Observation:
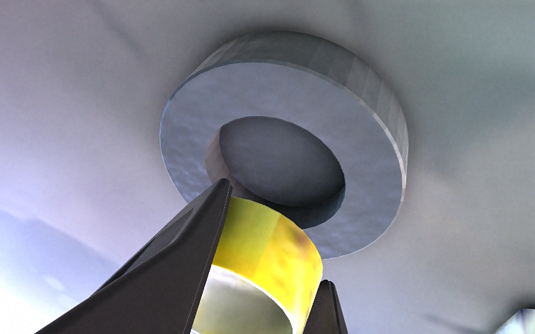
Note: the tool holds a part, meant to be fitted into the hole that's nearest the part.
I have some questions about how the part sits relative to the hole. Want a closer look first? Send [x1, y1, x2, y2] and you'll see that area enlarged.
[140, 14, 460, 334]
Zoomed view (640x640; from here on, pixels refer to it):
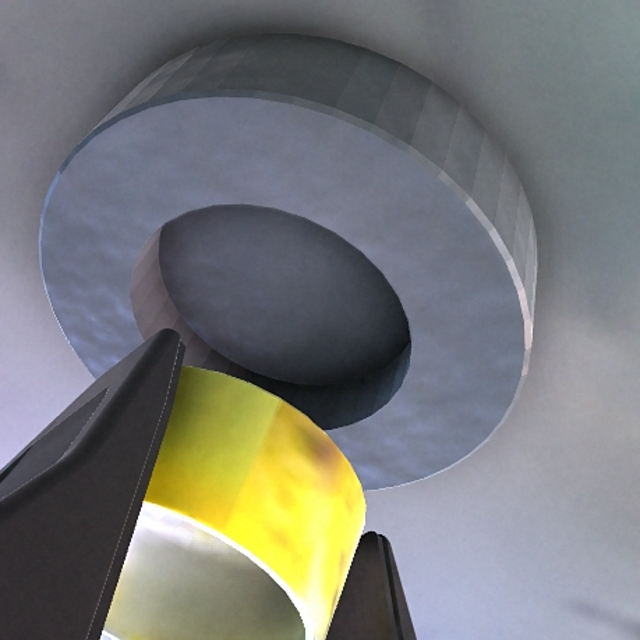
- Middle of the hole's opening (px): x=264, y=329
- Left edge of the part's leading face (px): x=82, y=407
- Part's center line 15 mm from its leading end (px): x=172, y=572
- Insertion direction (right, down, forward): [0.31, -0.62, 0.73]
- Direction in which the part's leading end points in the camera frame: [0.32, -0.63, 0.71]
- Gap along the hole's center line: 22 mm
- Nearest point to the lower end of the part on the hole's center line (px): x=212, y=441
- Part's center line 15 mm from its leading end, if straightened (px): x=173, y=572
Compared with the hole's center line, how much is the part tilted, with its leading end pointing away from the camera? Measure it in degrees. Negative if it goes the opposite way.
-1
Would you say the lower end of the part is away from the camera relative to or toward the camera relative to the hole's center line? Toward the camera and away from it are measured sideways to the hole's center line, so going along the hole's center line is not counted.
Away
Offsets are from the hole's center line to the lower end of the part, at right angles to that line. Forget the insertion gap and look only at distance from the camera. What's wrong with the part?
Too far from the camera.
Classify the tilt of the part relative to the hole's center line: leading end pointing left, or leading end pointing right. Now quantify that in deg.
0°
